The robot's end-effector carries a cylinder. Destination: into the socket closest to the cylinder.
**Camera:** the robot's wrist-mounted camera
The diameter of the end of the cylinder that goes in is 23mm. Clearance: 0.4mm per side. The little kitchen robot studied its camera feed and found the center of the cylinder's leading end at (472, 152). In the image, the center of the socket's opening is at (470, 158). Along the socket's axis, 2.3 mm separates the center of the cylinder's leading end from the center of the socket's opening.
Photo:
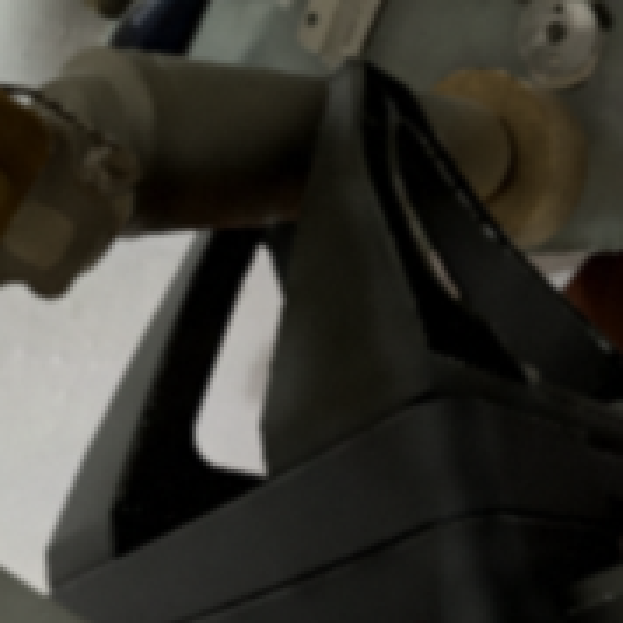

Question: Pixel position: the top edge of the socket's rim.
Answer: (479, 106)
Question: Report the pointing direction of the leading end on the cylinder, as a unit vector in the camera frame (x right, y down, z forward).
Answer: [0.45, -0.07, 0.89]
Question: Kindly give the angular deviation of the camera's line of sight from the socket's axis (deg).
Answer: 33.0 deg
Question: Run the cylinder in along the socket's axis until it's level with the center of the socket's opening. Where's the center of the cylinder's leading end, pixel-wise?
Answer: (478, 153)
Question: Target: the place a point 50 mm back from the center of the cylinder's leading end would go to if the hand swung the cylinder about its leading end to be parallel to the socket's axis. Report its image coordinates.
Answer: (320, 124)
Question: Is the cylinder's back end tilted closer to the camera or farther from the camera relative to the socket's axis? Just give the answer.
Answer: Closer
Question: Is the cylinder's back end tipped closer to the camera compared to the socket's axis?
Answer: Yes
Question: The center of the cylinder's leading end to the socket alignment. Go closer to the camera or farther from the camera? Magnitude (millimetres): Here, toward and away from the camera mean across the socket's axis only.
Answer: Farther, 1.8 mm
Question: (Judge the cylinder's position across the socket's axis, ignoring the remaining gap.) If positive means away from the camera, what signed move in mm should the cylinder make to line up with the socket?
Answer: +1.8 mm
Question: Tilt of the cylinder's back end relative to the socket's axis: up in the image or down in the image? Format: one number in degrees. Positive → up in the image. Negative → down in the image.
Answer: -3.6
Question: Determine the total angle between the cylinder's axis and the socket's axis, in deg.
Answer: 8.7 deg
